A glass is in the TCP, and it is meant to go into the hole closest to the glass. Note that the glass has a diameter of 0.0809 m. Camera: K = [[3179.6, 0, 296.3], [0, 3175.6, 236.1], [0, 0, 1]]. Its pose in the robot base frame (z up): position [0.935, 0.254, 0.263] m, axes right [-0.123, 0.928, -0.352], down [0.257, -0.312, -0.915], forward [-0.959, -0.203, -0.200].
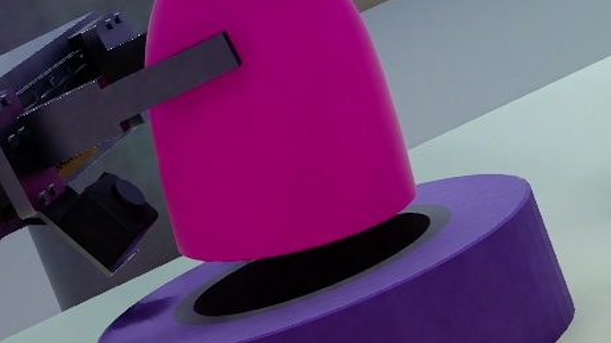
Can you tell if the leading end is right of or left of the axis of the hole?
right
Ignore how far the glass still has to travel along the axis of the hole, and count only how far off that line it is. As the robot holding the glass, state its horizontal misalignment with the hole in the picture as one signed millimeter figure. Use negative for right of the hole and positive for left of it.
-1 mm
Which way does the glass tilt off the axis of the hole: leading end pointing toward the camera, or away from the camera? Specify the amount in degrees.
3° away
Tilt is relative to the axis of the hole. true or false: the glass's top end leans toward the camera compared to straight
true
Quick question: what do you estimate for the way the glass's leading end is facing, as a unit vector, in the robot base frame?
[-0.03, -0.12, -0.99]
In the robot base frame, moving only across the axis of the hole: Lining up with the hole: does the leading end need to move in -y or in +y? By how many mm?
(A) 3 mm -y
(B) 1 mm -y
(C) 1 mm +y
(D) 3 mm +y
B
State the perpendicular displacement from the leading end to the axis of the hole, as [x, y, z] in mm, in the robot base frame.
[-0.7, -0.9, 0.0]
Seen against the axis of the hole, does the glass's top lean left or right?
right
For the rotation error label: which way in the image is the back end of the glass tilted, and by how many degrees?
Right, 7°
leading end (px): [297, 220]
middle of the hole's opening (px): [311, 263]
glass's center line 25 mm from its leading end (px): [279, 148]
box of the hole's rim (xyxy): [193, 212, 430, 315]
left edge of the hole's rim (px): [193, 308]
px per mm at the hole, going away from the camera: 0.6
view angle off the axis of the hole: 78°
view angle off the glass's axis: 76°
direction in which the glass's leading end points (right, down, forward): [0.24, 0.94, 0.25]
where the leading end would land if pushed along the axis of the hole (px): [314, 263]
